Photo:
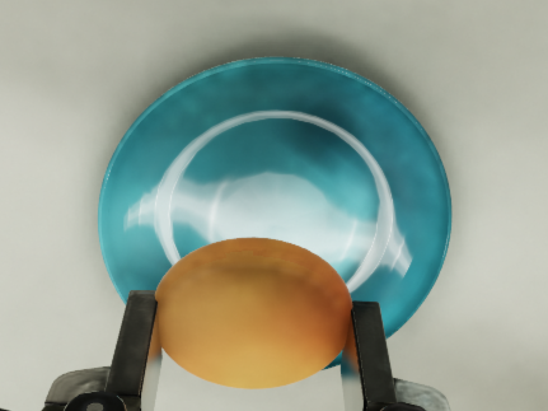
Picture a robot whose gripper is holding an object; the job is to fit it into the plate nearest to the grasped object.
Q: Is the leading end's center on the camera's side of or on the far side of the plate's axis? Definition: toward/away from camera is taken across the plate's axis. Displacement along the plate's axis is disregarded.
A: camera's side
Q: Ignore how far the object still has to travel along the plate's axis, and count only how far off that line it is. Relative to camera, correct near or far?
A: Far
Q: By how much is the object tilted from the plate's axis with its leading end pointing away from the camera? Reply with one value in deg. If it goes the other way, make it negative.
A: -12.5
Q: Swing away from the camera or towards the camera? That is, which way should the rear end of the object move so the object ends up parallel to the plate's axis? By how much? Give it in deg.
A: towards, 12.5°
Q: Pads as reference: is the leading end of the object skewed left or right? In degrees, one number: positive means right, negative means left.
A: +0.6
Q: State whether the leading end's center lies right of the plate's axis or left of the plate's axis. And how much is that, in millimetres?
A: left, 5.0 mm
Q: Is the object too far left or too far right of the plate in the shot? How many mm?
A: Left, 5.0 mm
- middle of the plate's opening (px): (273, 235)
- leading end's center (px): (253, 305)
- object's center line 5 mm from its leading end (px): (252, 320)
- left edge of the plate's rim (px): (100, 232)
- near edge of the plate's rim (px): (277, 63)
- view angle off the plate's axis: 27.6°
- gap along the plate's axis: 38.3 mm
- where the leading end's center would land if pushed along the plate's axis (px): (255, 232)
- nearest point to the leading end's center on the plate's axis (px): (273, 309)
